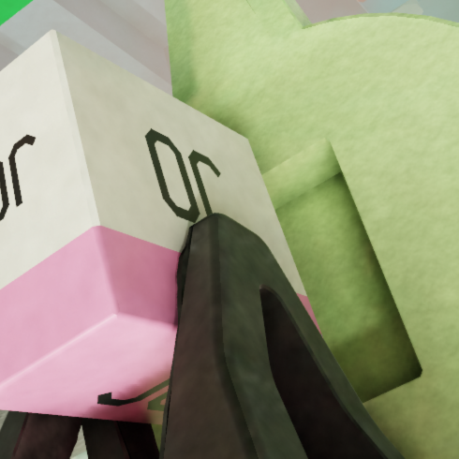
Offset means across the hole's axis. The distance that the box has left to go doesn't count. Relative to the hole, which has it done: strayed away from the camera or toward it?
away
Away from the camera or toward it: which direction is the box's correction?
Toward the camera.
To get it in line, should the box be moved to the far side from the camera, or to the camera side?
To the camera side, 14 mm.
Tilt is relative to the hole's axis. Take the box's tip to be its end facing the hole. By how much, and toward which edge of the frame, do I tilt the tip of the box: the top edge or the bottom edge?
5° toward the bottom edge
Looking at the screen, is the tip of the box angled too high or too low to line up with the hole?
Too high
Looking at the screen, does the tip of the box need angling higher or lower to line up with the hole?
Lower
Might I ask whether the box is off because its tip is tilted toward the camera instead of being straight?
No
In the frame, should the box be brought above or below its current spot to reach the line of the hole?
Above
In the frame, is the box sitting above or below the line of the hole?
Below
